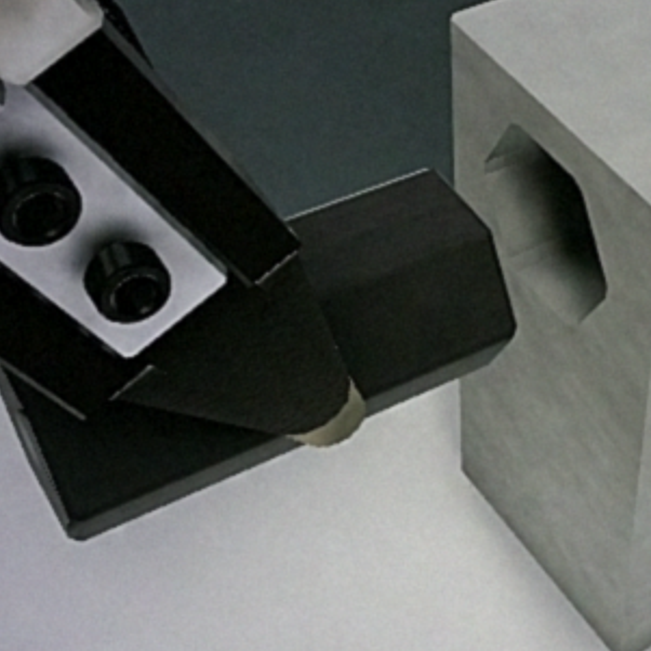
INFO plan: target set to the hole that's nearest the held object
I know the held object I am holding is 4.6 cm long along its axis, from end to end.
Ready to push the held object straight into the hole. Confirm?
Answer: Yes. It's lined up and straight, so guide it straight in.
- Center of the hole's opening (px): [543, 227]
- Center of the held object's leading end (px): [465, 265]
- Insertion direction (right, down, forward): [0.79, -0.39, 0.48]
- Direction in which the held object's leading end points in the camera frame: [0.81, -0.36, 0.46]
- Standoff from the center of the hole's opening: 10 mm
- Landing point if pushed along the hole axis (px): [545, 231]
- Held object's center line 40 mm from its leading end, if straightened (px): [97, 423]
